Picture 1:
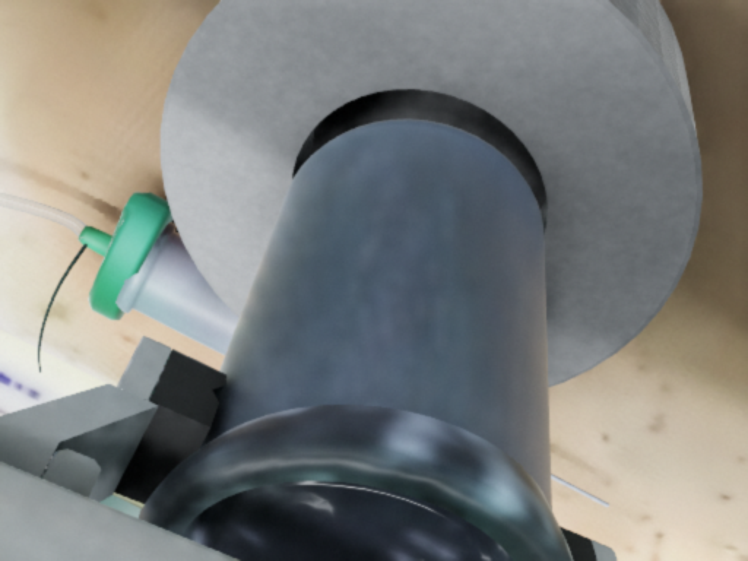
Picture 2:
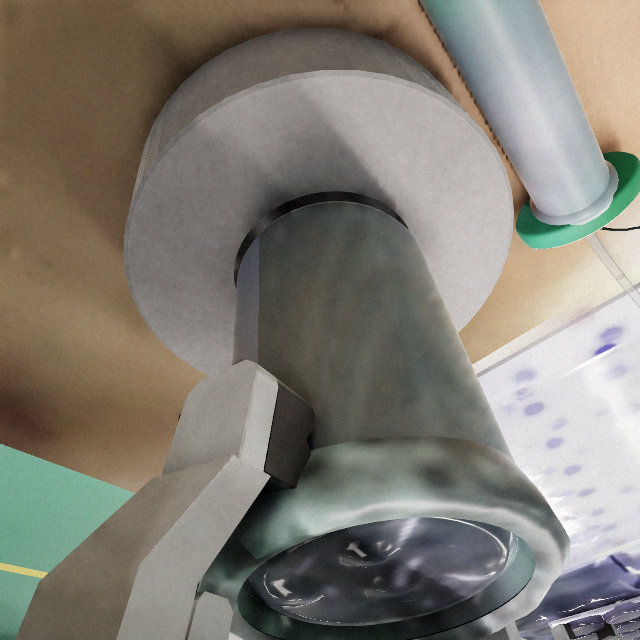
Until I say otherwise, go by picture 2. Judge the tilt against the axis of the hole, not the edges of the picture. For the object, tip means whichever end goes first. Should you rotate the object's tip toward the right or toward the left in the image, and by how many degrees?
Toward the left, 3°
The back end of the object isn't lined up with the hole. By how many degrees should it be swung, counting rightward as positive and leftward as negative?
+3°
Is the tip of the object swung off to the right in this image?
Yes.
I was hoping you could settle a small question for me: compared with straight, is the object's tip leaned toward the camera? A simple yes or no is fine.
No
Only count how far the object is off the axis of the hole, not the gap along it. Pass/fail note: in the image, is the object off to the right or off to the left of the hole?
Off to the right
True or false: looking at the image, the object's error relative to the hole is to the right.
True
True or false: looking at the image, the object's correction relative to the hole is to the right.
False
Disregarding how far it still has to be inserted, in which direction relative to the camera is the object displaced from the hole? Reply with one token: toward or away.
toward
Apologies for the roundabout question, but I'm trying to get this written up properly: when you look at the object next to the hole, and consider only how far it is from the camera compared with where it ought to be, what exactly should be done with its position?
Move it farther from the camera
